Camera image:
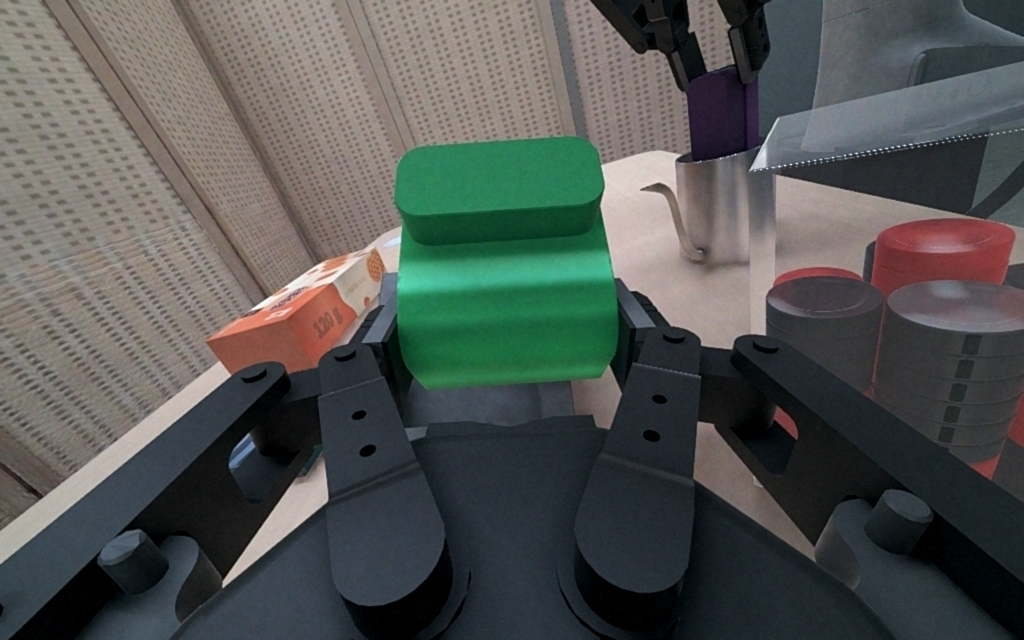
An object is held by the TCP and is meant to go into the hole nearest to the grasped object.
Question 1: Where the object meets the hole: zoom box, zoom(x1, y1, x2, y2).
zoom(280, 110, 720, 550)
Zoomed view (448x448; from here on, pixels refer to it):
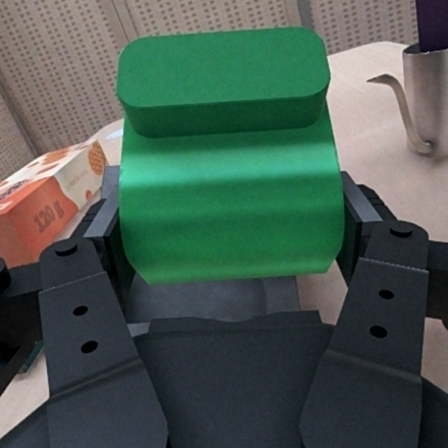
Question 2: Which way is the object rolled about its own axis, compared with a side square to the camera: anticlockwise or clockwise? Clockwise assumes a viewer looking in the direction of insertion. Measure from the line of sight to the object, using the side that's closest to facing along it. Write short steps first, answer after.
Across its leading end, its midline runs from (151, 204) to (314, 193)
Square to the camera, that would run from (151, 206) to (314, 191)
So it's rolled about 2° clockwise
=> Clockwise
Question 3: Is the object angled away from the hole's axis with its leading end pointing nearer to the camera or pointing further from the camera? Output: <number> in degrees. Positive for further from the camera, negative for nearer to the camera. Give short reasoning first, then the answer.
Leading end at (232, 199)
50 mm back along its center line: (224, 111)
If it were straight, that would be at (229, 103)
The difference has a component of 7.3 px nearer to the camera
At about 2.85 px/mm, that's 7.3 / 2.85 = 2.6 mm
Its back end leans asin(2.6 / 50) = 3° that way, so its leading end points further from the camera
=> 3
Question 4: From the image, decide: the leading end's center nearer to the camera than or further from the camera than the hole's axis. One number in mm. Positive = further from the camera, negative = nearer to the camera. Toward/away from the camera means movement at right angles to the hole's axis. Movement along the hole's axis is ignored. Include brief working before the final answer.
Leading end at (232, 199), hole at (192, 249)
Gap along the axis ≈ 36.1 mm
Pushed straight in, it lands at (234, 239)
Its miss has a component of 3.4 px further from the camera
Scale that way ≈ 2.0 px/mm
Offset = 3.4 / 2.0 = 1.7 mm
=> 1.7
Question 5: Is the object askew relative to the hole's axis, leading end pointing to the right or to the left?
Right
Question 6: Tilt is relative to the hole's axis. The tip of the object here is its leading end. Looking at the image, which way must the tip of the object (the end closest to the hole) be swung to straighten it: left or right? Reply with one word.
left
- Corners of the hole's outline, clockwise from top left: (127, 193), (255, 185), (268, 314), (116, 324)
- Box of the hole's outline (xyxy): [116, 185, 268, 324]
